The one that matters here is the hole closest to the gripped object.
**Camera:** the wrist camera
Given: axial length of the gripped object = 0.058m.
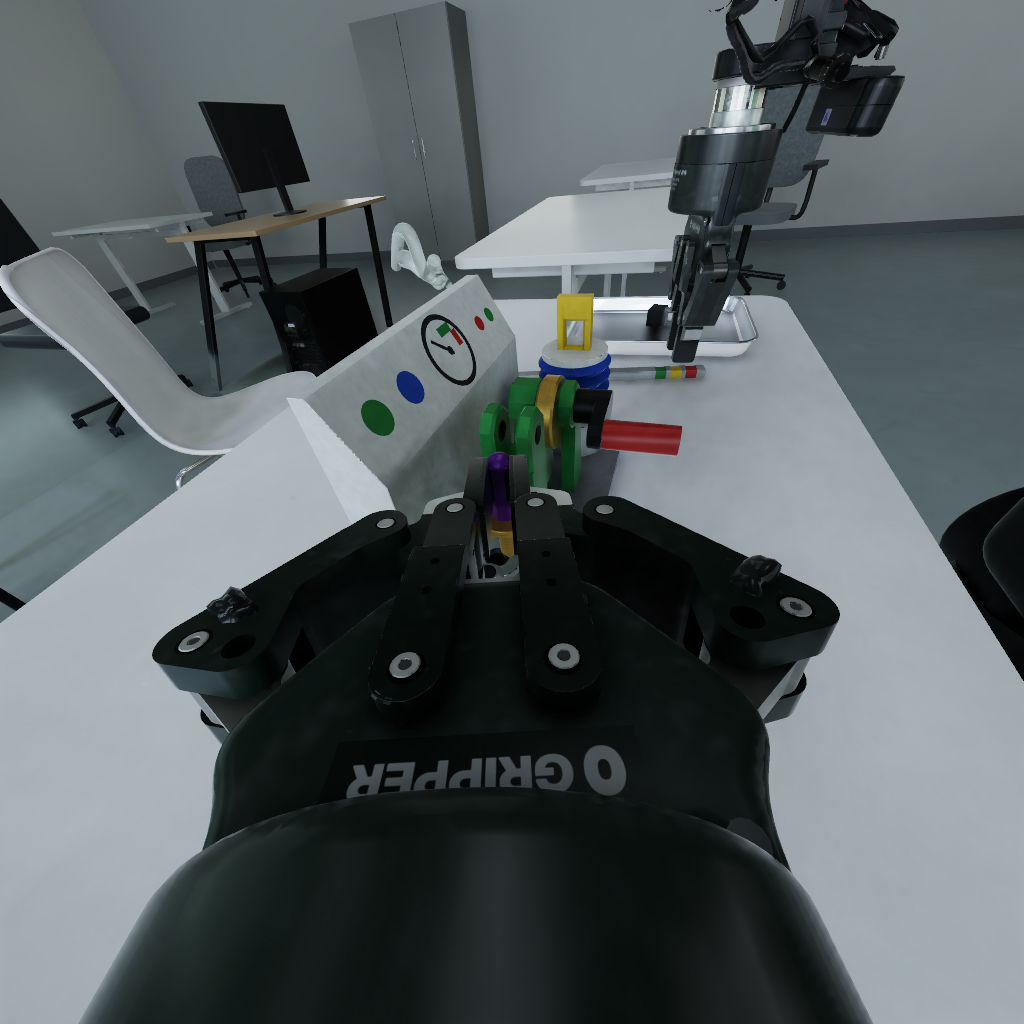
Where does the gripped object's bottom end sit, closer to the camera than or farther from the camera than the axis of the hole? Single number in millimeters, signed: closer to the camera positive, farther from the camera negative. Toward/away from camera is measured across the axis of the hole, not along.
8.7
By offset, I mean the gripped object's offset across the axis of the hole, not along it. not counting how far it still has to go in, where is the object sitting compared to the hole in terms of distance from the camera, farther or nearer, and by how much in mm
nearer, 8.7 mm
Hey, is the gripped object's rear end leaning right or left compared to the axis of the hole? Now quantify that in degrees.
right, 1°
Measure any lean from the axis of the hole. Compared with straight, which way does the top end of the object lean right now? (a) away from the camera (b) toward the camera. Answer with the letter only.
b
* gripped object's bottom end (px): [509, 552]
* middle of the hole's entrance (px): [497, 556]
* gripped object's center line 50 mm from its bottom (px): [500, 471]
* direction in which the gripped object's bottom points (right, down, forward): [0.07, 0.71, 0.70]
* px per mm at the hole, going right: 1.9
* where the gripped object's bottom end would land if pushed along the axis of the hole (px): [511, 567]
